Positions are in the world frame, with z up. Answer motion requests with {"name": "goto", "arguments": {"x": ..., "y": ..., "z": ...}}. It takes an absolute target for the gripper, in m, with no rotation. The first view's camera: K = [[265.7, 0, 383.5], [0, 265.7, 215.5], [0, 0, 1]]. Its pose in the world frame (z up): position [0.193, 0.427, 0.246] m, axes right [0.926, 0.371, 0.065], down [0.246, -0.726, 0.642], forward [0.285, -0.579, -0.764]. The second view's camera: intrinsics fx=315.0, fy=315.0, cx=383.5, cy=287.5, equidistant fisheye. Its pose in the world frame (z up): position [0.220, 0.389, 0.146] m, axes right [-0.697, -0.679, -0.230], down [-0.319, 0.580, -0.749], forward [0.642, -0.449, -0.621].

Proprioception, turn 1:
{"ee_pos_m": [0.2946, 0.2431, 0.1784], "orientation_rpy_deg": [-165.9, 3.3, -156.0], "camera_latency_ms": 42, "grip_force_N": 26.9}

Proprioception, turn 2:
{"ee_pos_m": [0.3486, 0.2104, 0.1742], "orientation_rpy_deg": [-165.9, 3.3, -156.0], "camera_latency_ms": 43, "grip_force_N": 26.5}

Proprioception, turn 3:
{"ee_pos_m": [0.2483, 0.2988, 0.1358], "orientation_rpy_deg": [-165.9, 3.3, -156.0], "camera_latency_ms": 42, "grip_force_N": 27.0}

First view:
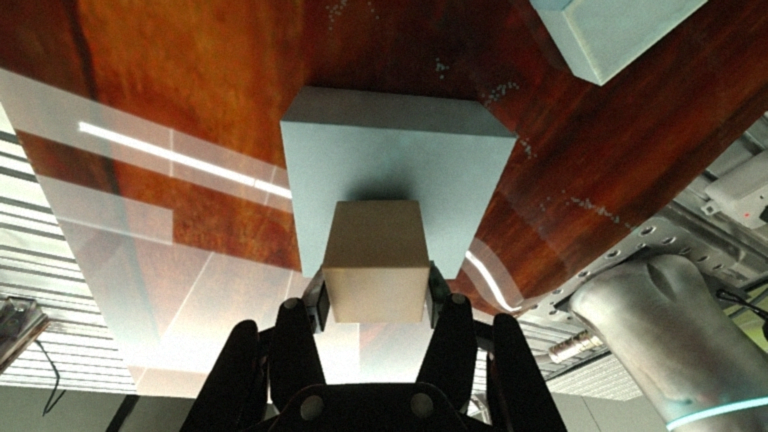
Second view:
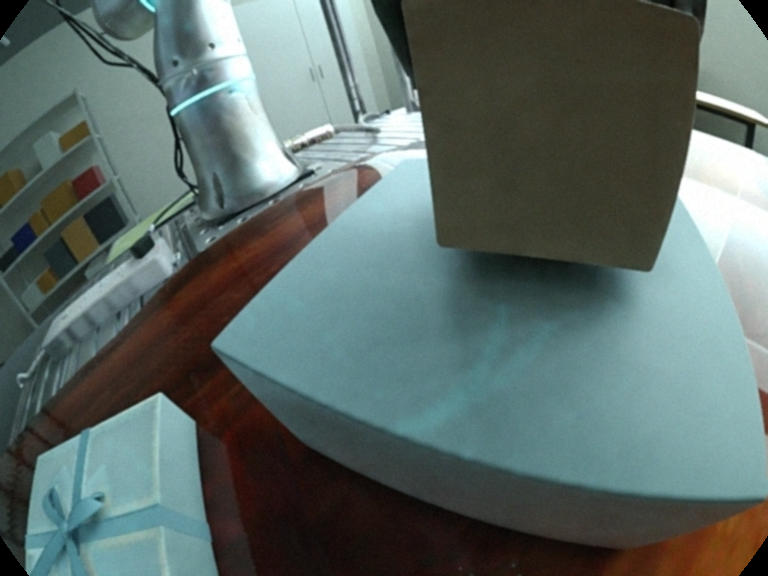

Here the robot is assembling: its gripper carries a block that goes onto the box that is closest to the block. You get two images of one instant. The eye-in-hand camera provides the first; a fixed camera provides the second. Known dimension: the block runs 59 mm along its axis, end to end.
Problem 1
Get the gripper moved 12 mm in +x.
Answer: {"name": "goto", "arguments": {"x": 0.2603, "y": 0.2988, "z": 0.1358}}

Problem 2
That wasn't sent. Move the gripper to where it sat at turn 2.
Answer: {"name": "goto", "arguments": {"x": 0.3486, "y": 0.2104, "z": 0.1742}}

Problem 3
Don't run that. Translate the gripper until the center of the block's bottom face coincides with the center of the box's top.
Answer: {"name": "goto", "arguments": {"x": 0.2567, "y": 0.3041, "z": 0.1276}}
